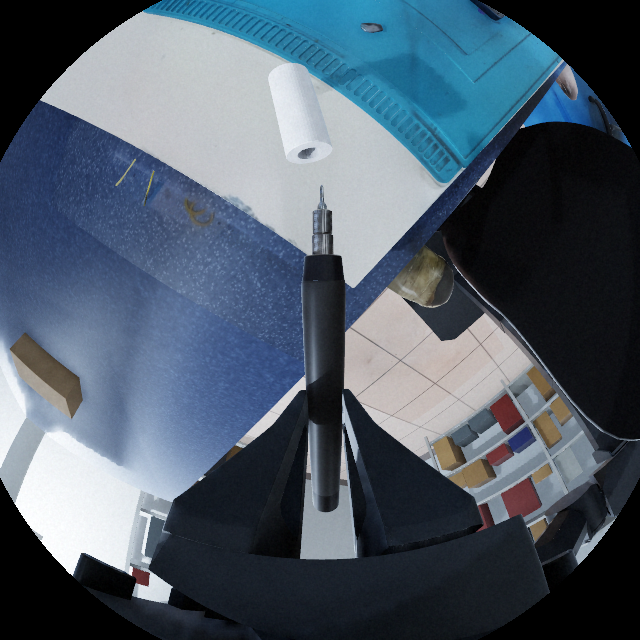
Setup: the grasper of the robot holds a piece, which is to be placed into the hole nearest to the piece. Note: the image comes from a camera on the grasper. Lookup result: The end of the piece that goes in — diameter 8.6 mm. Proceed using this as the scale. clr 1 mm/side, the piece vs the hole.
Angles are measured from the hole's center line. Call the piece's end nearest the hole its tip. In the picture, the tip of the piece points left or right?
right

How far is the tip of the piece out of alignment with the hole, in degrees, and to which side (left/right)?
11 degrees, right
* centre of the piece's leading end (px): [321, 184]
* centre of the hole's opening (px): [309, 153]
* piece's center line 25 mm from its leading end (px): [322, 242]
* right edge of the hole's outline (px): [321, 150]
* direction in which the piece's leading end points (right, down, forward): [-0.02, -0.98, -0.21]
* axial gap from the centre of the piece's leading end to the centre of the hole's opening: 15.8 mm
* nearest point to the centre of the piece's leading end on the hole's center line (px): [317, 185]
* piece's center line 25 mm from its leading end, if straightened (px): [335, 241]
